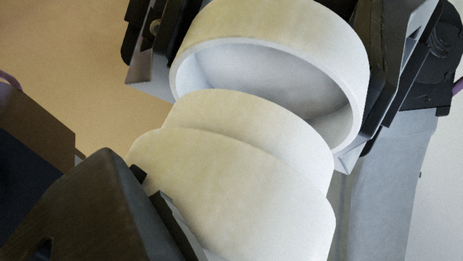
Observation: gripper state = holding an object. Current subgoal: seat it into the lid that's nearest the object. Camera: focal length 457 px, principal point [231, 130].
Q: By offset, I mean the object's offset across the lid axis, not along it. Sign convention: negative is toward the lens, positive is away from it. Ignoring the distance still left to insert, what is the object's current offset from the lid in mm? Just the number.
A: 3
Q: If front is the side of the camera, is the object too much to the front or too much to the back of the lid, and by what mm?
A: Too much to the back, 3 mm.
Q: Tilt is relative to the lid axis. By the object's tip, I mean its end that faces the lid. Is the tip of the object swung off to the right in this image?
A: Yes.
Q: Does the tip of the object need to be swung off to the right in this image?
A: No.
